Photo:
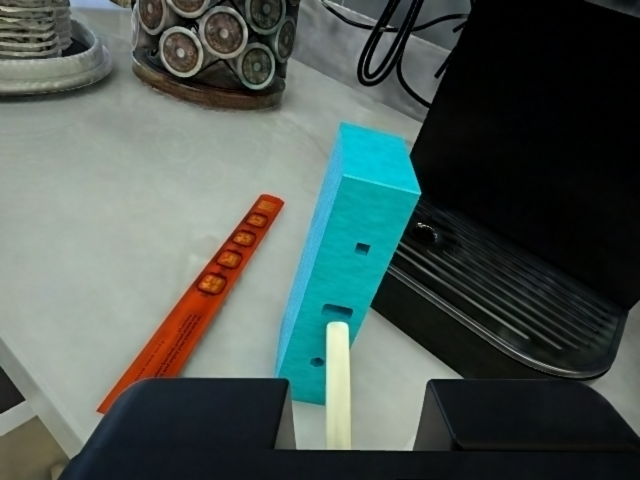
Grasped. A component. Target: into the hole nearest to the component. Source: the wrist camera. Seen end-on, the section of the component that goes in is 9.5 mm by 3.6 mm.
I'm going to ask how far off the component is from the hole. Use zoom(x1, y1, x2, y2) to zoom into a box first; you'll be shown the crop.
zoom(260, 300, 380, 420)
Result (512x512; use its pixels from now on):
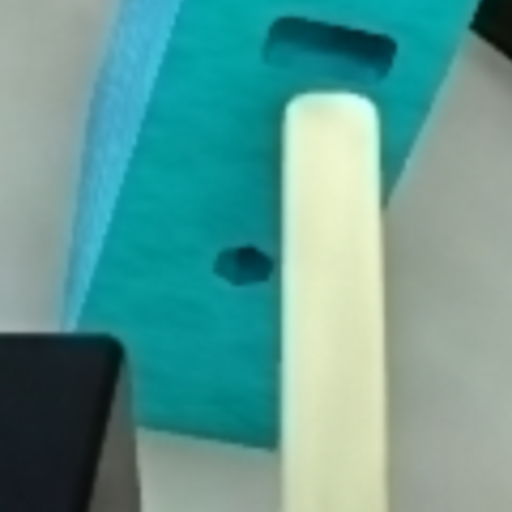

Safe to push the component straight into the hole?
No. Tilt the component's rear end 18 deg nearer to the camera, pivoting on its leading end. Twist it 14 deg clockwise, as seen from its rear end. Then push it straight in.
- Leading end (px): (330, 97)
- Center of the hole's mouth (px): (329, 51)
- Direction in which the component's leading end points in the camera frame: [0.01, -0.80, 0.59]
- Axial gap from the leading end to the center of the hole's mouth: 6.7 mm
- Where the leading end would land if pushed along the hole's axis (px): (330, 48)
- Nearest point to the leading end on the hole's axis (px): (329, 99)
